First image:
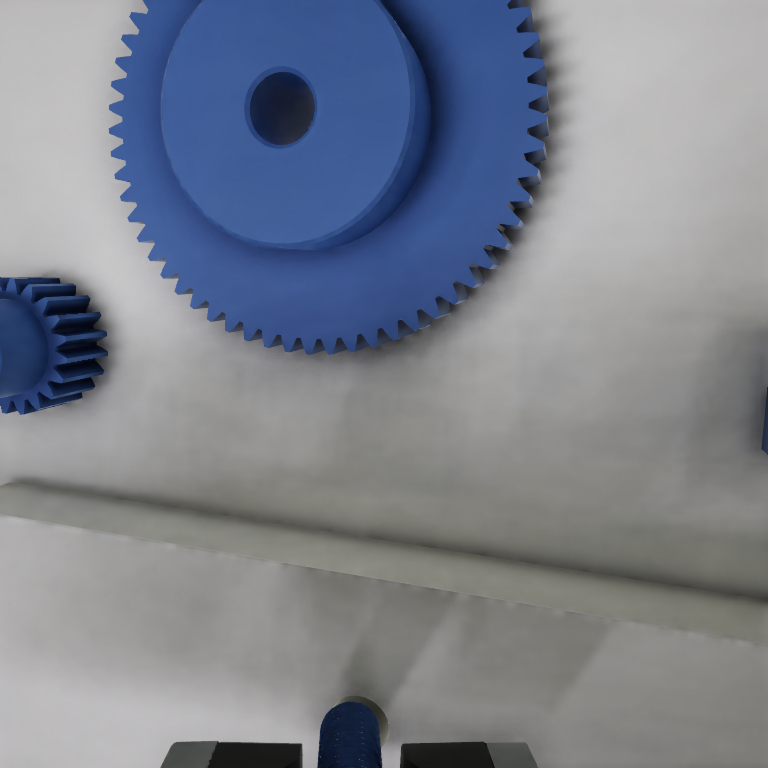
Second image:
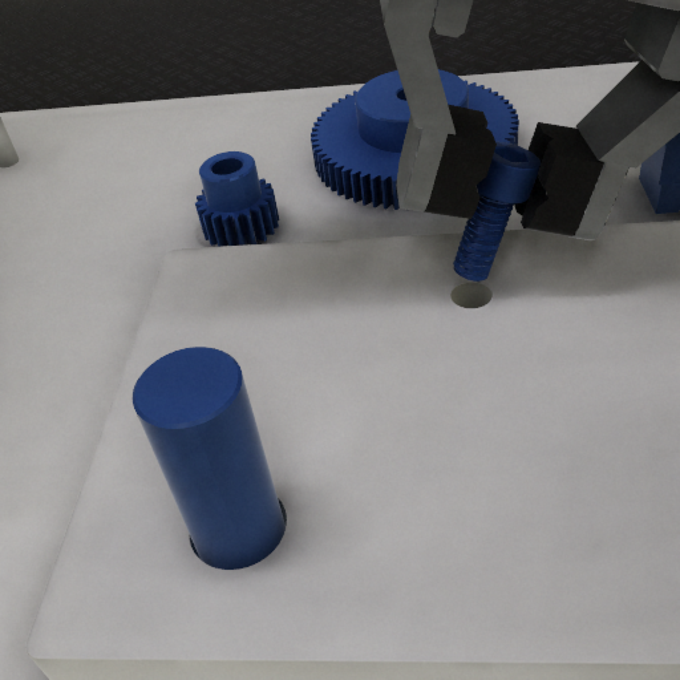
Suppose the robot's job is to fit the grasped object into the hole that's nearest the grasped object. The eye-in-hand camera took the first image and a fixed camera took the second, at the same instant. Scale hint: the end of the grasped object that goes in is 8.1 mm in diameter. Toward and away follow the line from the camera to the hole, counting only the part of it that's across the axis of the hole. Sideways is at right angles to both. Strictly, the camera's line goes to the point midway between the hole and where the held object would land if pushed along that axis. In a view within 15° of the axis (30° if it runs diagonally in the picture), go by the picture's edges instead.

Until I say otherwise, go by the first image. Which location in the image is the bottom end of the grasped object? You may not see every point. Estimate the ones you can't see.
(349, 728)

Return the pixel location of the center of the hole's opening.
(358, 725)

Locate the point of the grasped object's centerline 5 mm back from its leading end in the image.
(349, 748)

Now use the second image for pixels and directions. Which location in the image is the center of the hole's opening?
(471, 294)

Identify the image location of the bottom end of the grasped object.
(470, 270)

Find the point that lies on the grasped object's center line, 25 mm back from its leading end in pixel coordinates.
(506, 166)

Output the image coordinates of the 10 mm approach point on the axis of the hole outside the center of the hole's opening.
(471, 258)

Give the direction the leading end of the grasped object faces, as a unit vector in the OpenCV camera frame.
[-0.19, 0.79, 0.58]

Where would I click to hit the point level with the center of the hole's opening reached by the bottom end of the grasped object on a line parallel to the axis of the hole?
(470, 286)

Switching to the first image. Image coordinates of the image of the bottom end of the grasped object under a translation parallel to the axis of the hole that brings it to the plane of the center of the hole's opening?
(359, 708)

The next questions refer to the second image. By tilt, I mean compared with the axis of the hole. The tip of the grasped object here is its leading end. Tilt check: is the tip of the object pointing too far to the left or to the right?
left

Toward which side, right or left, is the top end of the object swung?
right

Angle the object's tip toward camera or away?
away

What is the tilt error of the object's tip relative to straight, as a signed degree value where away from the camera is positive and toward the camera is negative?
-9°

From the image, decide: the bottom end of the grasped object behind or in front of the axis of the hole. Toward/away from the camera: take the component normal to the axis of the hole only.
Behind

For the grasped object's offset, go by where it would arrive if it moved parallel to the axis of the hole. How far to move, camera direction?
2.6 mm toward the camera.
